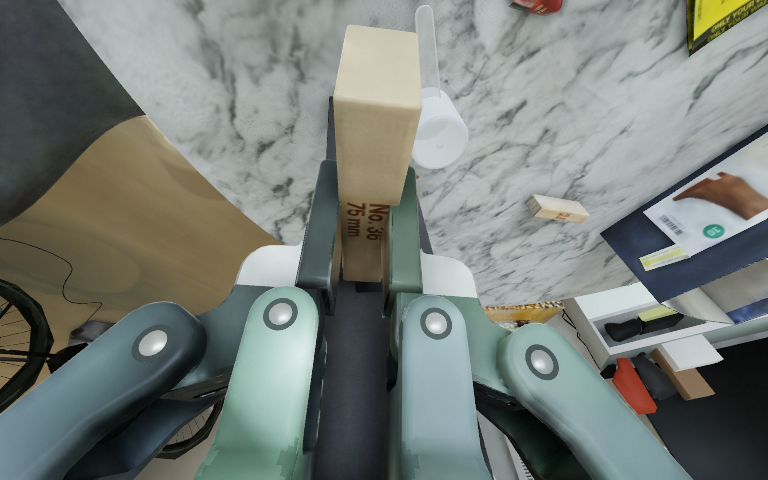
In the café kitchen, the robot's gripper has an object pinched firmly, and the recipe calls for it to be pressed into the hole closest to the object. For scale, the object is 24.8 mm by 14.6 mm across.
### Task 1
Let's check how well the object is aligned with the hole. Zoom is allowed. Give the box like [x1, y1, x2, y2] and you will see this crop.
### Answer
[210, 0, 660, 450]
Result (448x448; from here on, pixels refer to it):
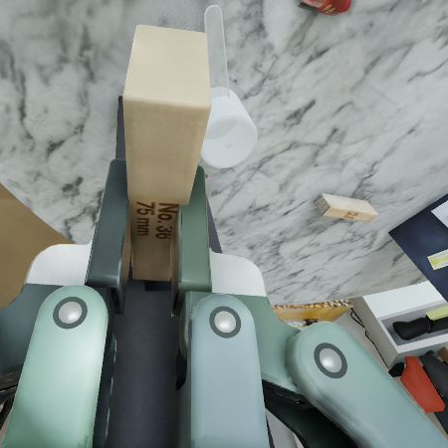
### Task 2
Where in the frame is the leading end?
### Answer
[153, 252]
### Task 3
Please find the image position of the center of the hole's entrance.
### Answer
[165, 261]
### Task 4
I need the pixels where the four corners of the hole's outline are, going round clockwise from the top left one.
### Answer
[142, 236], [181, 236], [190, 289], [144, 291]
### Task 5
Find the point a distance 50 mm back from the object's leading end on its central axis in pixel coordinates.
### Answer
[161, 161]
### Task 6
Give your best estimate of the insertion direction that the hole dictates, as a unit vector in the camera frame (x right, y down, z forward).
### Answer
[-0.10, 0.65, 0.75]
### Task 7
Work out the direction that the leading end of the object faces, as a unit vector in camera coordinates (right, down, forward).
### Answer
[-0.10, 0.51, 0.85]
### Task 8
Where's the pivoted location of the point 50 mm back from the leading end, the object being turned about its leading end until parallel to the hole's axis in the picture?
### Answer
[161, 140]
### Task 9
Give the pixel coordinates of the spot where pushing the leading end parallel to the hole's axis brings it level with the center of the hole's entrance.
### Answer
[152, 261]
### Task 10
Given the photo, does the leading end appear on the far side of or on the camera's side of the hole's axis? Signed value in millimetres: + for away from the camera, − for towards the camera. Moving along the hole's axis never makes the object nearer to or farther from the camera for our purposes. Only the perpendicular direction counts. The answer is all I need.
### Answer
-0.6
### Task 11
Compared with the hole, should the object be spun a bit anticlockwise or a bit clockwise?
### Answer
anticlockwise
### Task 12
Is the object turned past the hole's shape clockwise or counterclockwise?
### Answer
clockwise
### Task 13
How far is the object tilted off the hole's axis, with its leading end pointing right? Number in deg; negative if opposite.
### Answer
-1
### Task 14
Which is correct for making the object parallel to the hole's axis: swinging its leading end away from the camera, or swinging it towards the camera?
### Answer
Towards
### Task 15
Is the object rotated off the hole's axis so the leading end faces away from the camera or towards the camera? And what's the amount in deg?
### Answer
Away, 10°
